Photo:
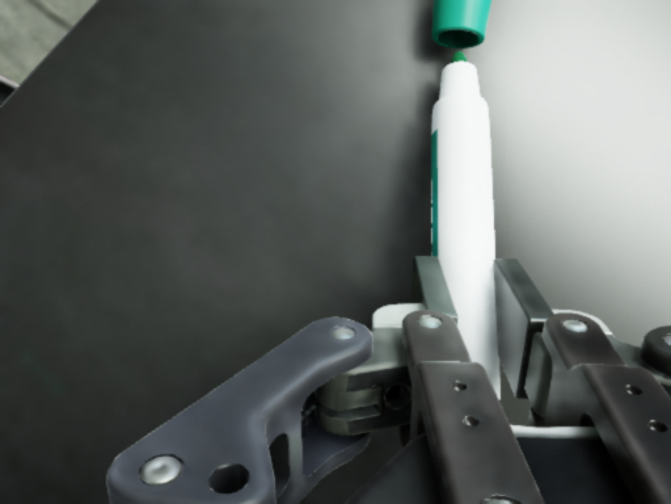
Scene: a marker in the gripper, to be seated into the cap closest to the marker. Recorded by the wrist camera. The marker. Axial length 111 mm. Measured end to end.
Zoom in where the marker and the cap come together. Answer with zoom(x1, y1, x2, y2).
zoom(390, 0, 590, 200)
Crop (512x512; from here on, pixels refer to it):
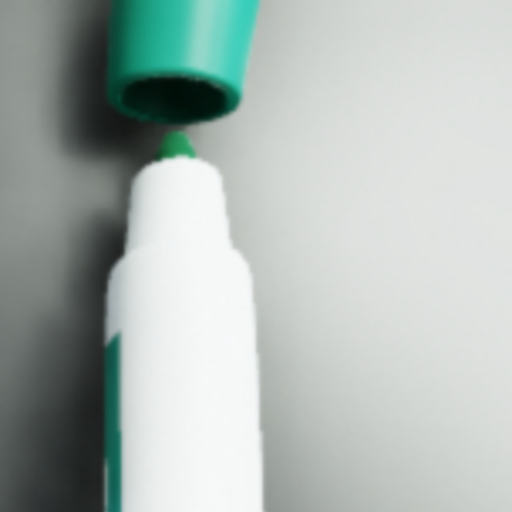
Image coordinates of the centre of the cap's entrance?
(173, 100)
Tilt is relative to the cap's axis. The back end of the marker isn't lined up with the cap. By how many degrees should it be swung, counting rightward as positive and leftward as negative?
-7°
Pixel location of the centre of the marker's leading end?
(175, 138)
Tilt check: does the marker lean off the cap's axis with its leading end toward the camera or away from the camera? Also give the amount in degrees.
17° away
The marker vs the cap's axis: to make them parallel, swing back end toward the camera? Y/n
no
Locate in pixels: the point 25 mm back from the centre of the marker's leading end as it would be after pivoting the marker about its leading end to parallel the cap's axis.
(148, 329)
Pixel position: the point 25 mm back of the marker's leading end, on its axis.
(178, 306)
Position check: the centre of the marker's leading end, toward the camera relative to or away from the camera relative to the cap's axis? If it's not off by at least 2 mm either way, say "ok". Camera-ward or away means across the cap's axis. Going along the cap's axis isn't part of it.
away
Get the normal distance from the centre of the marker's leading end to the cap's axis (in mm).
5.2
